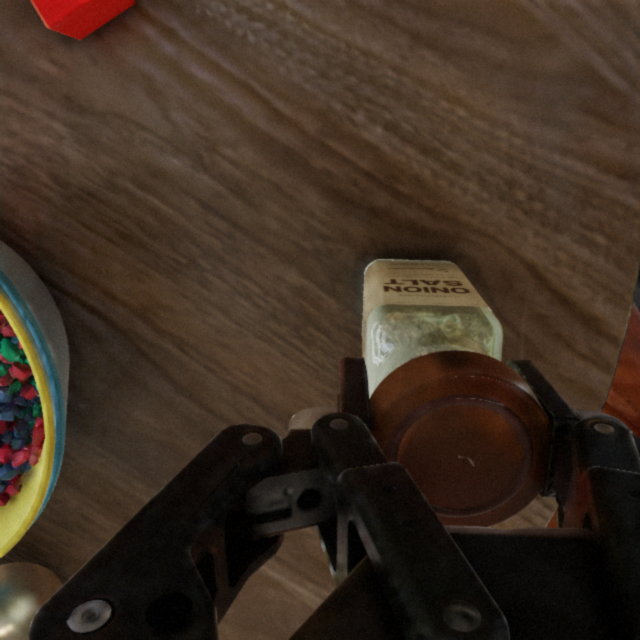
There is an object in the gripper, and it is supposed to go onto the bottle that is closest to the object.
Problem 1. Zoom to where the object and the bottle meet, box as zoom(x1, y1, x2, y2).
zoom(270, 240, 630, 600)
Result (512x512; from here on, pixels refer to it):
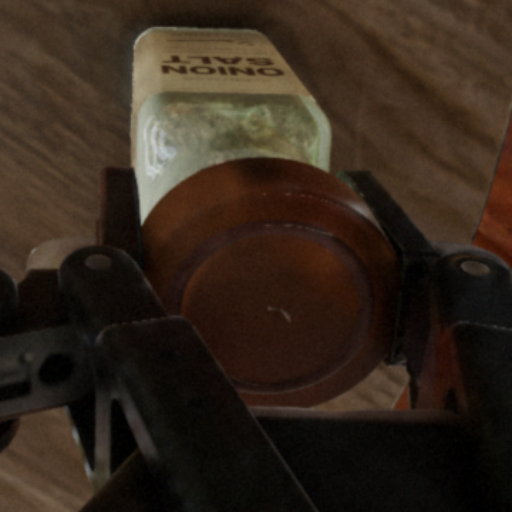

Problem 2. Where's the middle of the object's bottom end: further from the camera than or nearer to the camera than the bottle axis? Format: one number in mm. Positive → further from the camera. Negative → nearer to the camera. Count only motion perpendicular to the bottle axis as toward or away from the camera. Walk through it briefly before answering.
Leading end at (256, 270), bottle at (243, 236)
Gap along the axis ≈ 20.6 mm
Pushed straight on, it lands at (240, 220)
Its miss has a component of 16.5 px nearer to the camera
Scale that way ≈ 4.45 px/mm
Offset = 16.5 / 4.45 = 3.7 mm
Answer: -3.7

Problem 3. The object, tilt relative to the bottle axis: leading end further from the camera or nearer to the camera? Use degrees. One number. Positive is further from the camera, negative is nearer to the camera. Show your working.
If it were straight, the object would be seen about 30° from end-on
It's seen about 34° from end-on
Its rear end leans 34 - 30 = 4° further from the camera, so its leading end points nearer to the camera
Answer: -4
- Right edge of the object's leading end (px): (383, 235)
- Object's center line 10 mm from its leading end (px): (267, 303)
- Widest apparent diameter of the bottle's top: 191 px
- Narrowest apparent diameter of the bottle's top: 169 px
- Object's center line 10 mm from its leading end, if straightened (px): (265, 300)
